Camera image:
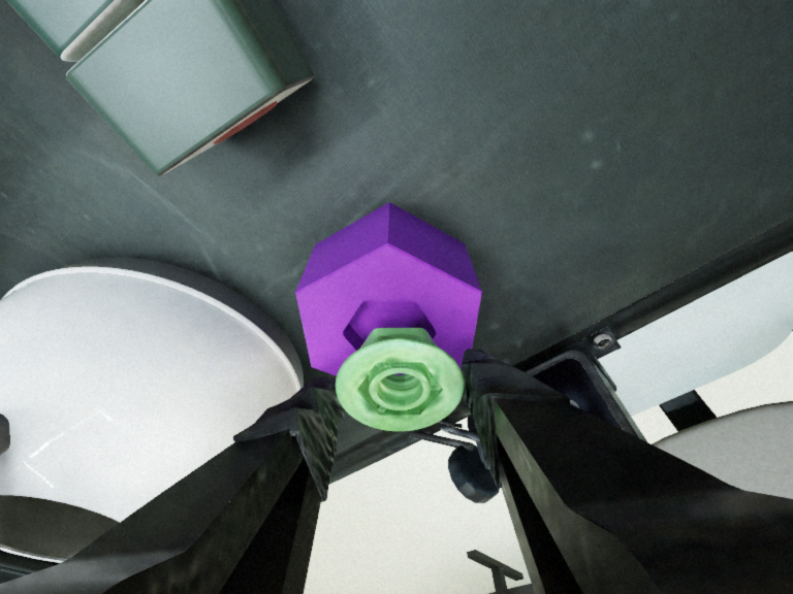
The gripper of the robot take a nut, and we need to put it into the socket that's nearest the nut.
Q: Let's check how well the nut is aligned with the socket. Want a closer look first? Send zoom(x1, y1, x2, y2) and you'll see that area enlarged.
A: zoom(320, 230, 530, 440)
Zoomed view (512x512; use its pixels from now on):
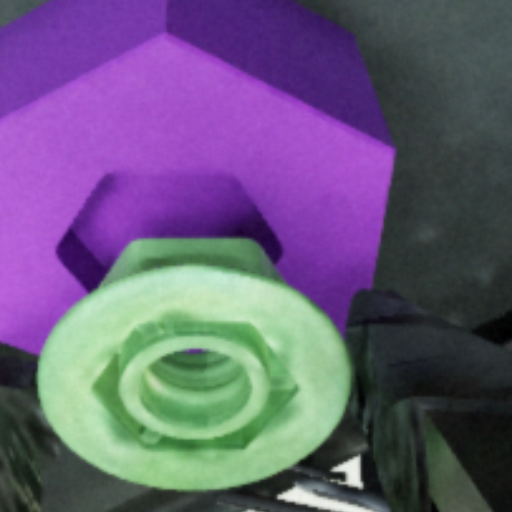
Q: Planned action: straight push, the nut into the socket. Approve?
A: Not yet. Swing the nut's tail end 3° away from the viewer, pivoting on its leading end. Move the nut 3.0 mm to the left and 0.8 mm toward the viewer. Then guide it straight in.
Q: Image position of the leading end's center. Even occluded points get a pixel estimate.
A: [193, 313]
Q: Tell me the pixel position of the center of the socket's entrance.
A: [169, 252]
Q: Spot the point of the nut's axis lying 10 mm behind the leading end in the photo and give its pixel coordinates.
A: [194, 374]
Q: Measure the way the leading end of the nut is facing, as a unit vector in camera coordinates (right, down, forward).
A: [-0.01, -0.53, 0.85]
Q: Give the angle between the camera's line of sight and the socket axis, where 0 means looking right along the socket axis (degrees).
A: 42
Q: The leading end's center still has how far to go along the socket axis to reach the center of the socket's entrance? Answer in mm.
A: 10.3 mm
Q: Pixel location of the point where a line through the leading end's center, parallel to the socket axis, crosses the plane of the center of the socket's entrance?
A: [192, 256]
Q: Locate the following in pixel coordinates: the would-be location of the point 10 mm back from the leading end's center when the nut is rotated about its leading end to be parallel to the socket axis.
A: [193, 377]
